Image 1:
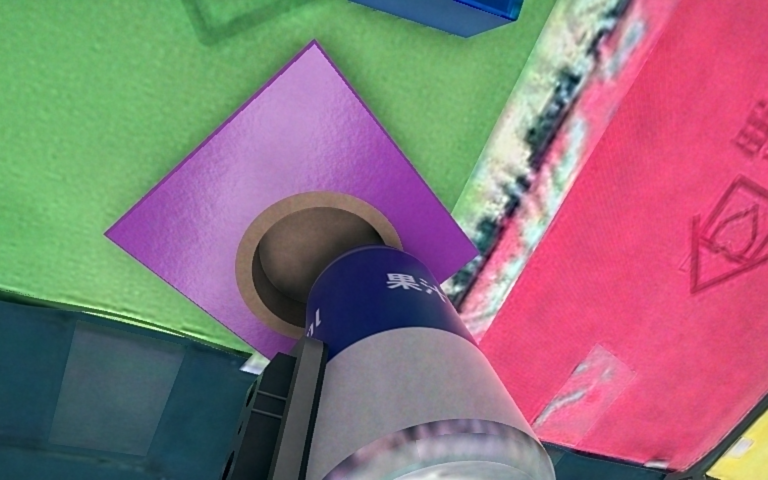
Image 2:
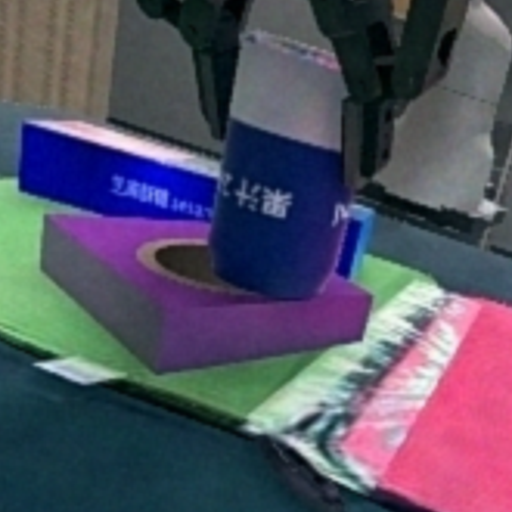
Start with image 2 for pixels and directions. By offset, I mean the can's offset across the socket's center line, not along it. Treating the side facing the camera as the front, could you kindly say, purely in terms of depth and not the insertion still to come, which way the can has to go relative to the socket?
Toward the back
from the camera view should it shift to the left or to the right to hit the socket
to the left
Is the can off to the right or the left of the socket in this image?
The right
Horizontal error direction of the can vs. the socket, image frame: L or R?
R
